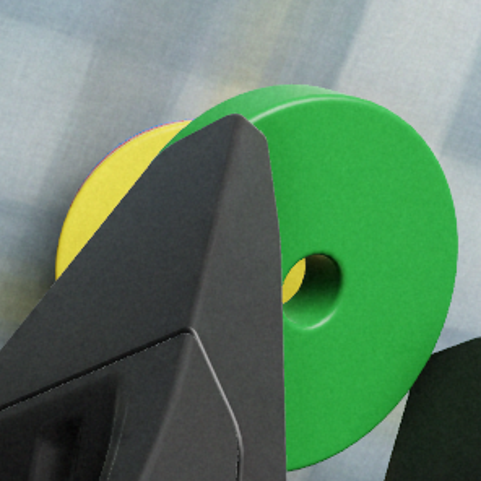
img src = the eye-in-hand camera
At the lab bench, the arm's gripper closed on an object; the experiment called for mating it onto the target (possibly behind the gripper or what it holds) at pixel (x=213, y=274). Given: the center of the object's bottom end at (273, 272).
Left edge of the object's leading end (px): (99, 306)
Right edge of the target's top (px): (364, 270)
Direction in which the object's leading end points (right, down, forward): [-0.61, -0.26, 0.75]
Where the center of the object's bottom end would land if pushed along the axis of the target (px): (243, 241)

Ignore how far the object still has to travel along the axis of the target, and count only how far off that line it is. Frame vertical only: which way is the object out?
Toward the top

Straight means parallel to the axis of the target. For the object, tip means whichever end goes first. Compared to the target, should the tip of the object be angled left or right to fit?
Right.

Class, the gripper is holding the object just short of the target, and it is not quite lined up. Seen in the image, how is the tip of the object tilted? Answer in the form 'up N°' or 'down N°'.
up 10°

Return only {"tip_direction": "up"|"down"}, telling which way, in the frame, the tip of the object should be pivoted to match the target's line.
{"tip_direction": "down"}
